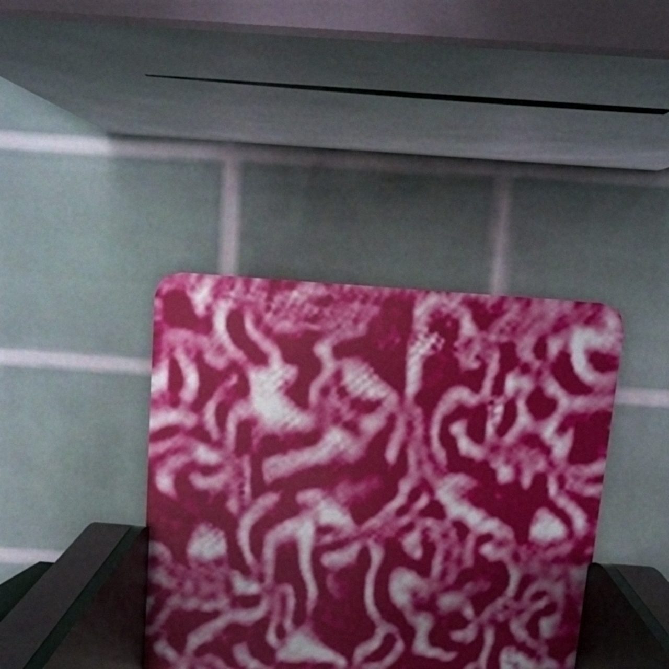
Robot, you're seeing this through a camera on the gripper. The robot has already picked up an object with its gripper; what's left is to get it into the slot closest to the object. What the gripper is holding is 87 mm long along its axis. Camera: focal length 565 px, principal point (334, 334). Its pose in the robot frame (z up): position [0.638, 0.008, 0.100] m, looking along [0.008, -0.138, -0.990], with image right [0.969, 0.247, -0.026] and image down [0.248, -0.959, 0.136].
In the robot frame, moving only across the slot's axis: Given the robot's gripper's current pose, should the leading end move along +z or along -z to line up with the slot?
+z
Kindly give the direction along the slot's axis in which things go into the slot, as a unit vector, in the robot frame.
[-0.18, 0.98, 0.00]
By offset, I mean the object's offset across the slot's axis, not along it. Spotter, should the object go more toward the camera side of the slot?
Yes
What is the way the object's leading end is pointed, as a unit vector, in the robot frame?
[-0.18, 0.98, -0.03]
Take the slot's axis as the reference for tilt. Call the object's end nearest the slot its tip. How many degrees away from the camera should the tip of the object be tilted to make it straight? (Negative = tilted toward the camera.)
-2°
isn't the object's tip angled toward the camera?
no
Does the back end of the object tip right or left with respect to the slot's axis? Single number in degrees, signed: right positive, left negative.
0
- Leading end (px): (389, 287)
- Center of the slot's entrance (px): (407, 95)
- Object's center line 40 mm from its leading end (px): (364, 601)
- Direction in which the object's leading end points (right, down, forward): [0.07, -0.99, -0.11]
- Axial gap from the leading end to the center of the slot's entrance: 0.0215 m
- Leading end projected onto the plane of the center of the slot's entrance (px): (405, 99)
